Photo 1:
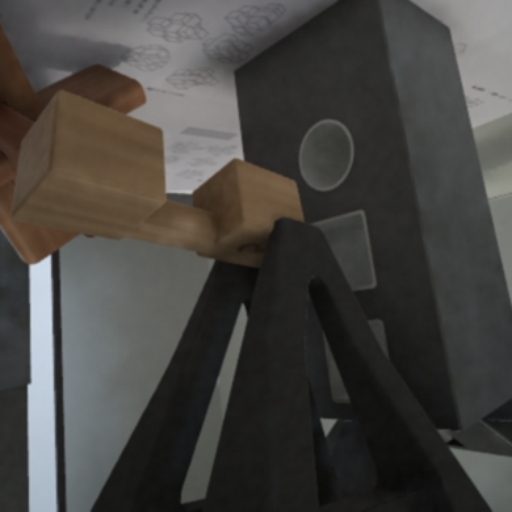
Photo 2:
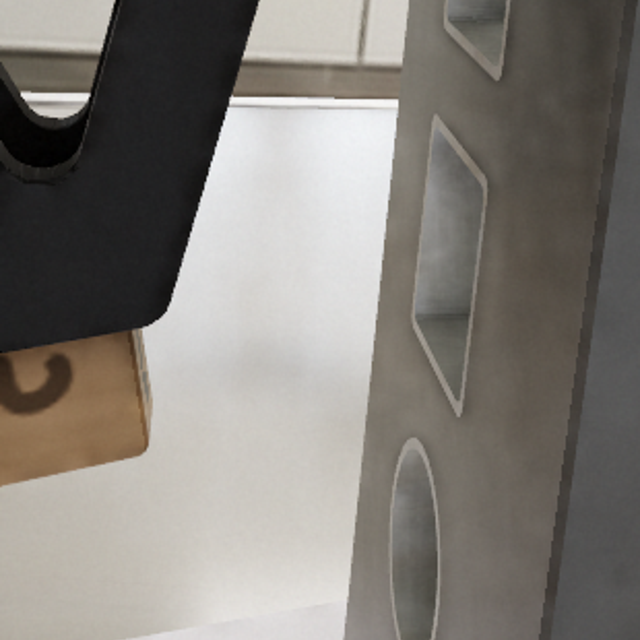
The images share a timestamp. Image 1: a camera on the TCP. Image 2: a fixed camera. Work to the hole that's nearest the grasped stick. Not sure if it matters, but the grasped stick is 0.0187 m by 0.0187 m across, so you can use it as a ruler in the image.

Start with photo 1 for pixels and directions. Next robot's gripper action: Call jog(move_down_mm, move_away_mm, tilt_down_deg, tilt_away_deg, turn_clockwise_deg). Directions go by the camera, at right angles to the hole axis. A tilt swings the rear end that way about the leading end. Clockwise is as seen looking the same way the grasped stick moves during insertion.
jog(8.5, 1.1, 11, -1, 15)
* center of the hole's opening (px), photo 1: (340, 253)
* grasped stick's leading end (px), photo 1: (279, 225)
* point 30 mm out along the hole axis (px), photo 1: (269, 257)
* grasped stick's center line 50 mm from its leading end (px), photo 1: (98, 172)
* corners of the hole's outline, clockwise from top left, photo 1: (310, 227), (361, 213), (373, 284), (319, 292)
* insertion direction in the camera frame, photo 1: [0.69, 0.06, 0.72]
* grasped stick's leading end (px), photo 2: (138, 334)
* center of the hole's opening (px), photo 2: (446, 258)
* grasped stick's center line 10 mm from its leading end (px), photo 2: (16, 356)
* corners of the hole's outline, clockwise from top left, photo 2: (434, 123), (484, 189), (459, 407), (413, 316)
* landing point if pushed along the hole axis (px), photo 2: (432, 325)
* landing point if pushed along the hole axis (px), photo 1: (342, 226)
